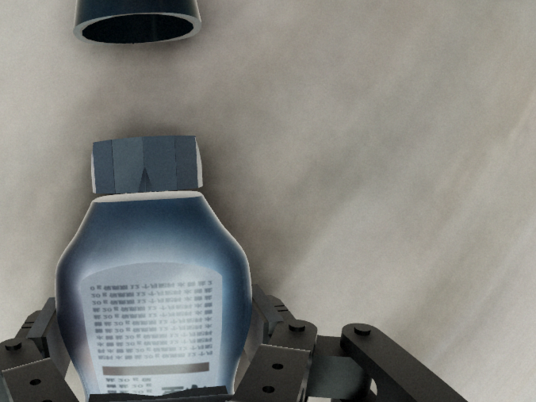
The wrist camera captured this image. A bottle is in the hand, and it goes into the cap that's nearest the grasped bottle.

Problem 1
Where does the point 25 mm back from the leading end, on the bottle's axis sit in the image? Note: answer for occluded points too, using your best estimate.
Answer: [148, 216]

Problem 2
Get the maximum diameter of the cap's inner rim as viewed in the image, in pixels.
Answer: 112

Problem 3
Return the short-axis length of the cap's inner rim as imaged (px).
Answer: 28

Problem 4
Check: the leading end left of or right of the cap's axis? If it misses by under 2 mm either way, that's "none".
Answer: none

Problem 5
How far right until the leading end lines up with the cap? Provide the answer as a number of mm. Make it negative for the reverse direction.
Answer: -0.1

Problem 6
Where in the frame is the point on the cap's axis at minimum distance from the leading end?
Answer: [144, 139]

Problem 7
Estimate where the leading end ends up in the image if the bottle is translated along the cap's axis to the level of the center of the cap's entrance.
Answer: [137, 31]

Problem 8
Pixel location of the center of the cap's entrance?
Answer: [137, 30]

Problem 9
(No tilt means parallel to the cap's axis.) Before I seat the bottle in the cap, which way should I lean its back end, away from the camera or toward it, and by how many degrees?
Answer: Away from the camera, by 3 degrees.

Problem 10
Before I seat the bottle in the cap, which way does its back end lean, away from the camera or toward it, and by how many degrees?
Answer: Toward the camera, by 3 degrees.

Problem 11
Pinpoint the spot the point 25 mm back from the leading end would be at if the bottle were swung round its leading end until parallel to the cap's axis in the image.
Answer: [148, 215]

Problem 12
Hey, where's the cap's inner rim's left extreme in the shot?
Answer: [81, 35]

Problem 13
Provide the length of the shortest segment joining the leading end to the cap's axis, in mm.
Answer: 2.0
